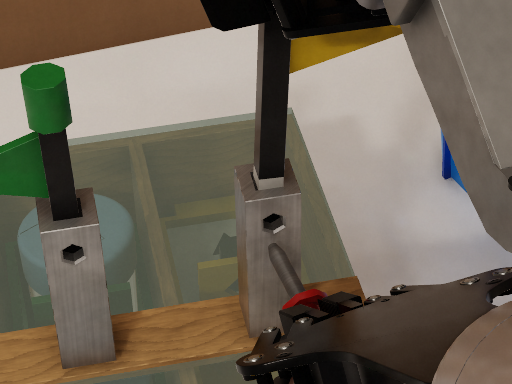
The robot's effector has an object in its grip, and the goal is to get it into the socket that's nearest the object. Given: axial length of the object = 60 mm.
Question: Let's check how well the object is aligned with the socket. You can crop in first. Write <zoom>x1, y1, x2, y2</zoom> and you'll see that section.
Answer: <zoom>210, 210, 330, 330</zoom>
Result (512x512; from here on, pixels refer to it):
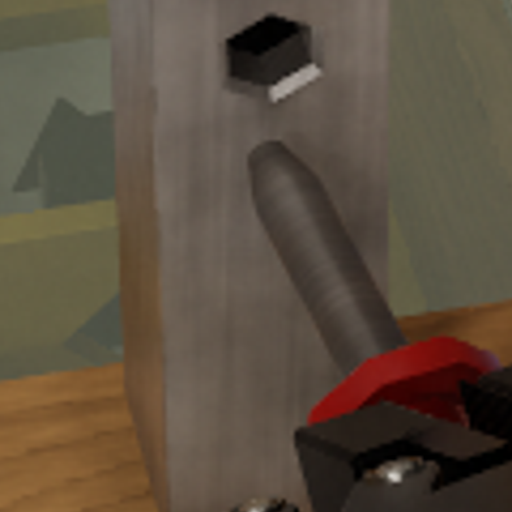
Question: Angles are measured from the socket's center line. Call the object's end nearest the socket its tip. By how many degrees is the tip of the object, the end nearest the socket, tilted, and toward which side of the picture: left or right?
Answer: 8° to the left
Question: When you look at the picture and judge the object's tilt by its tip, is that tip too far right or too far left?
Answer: The tip is too far left.
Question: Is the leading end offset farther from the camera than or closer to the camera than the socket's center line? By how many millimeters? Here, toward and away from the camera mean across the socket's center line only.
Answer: farther, 6 mm
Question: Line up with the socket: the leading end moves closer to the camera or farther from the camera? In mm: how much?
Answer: closer, 6 mm
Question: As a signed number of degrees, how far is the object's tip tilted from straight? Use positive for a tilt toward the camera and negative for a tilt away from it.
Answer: +12°
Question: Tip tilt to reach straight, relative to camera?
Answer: 12° away from the camera.
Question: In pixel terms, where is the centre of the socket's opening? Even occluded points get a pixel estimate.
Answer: (271, 57)
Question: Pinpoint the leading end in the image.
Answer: (264, 151)
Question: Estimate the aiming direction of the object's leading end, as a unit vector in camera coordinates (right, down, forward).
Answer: [-0.38, -0.72, 0.58]
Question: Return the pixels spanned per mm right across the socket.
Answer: 12.2
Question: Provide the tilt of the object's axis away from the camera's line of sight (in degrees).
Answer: 57 deg
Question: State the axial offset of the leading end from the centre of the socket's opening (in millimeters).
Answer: 5 mm
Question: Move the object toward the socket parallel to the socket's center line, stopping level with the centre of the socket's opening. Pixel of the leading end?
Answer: (252, 114)
